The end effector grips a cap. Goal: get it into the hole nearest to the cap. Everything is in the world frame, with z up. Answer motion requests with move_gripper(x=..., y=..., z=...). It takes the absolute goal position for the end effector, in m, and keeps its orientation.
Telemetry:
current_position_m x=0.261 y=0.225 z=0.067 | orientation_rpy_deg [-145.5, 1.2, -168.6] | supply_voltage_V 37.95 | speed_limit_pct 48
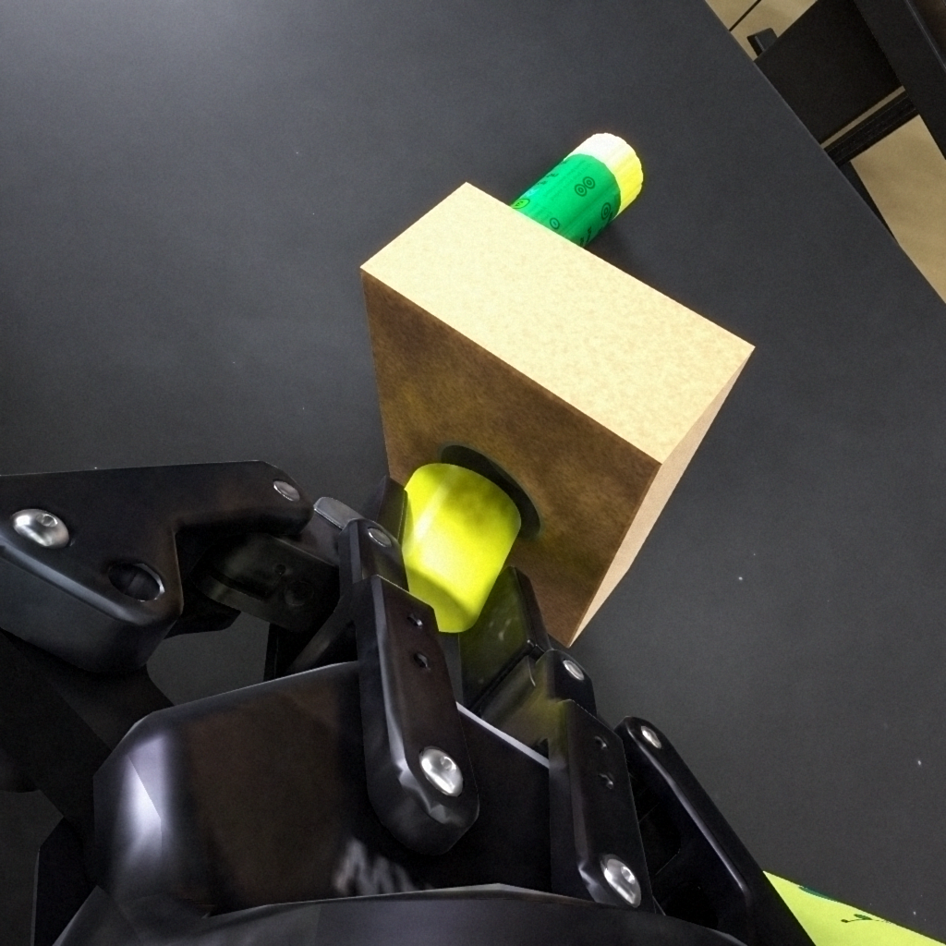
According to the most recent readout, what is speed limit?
48%
